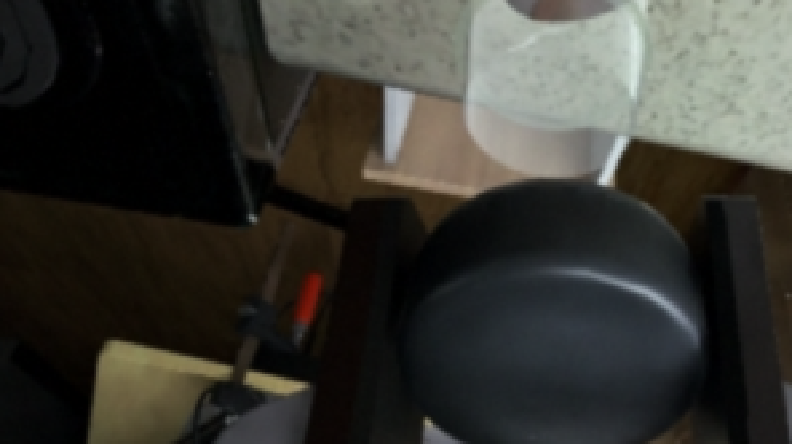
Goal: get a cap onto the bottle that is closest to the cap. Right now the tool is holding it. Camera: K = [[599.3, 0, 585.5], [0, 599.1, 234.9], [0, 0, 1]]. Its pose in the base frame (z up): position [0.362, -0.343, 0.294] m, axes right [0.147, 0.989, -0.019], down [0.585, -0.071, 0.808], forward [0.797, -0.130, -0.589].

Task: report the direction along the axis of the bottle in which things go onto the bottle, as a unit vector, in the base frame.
[0.00, 0.00, -1.00]

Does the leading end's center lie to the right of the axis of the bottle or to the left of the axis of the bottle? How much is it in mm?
right, 3 mm

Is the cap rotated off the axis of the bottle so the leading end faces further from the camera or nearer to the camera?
further

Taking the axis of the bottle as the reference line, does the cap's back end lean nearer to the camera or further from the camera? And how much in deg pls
nearer, 17°

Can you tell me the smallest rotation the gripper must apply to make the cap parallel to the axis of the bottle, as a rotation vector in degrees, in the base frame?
[4, 17, 0]
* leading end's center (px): (556, 293)
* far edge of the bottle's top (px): (546, 180)
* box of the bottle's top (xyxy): [461, 50, 637, 178]
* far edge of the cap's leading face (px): (549, 384)
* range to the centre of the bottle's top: 10.8 cm
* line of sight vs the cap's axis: 42°
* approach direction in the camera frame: [0.02, -0.81, 0.59]
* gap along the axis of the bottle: 35 mm
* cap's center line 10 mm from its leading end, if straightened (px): (553, 358)
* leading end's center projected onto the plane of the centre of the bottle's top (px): (566, 123)
